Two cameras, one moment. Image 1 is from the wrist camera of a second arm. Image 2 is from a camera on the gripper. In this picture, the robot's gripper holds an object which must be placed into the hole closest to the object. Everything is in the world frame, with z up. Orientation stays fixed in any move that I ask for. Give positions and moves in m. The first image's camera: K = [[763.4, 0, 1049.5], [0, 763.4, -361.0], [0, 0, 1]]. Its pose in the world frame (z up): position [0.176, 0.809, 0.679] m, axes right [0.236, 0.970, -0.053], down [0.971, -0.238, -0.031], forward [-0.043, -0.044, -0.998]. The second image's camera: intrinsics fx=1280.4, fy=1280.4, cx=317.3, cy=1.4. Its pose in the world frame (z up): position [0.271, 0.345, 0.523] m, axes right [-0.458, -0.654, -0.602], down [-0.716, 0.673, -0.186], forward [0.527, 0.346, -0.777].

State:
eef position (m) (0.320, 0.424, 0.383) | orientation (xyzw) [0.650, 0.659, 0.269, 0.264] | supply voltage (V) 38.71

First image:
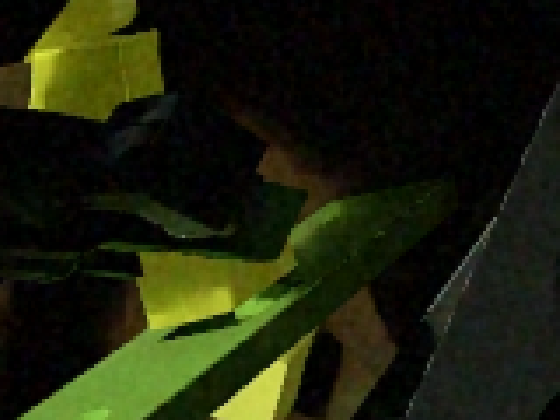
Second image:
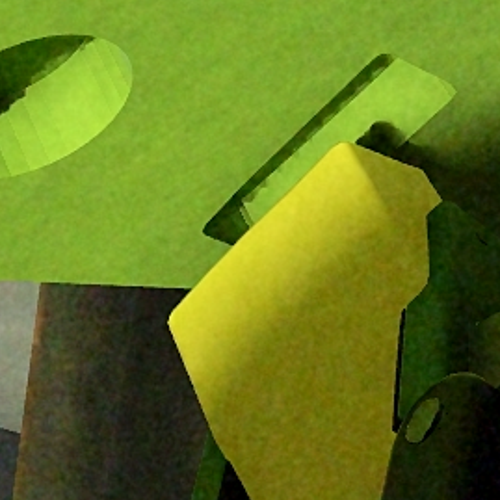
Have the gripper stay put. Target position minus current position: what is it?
(0.000, 0.000, 0.000)
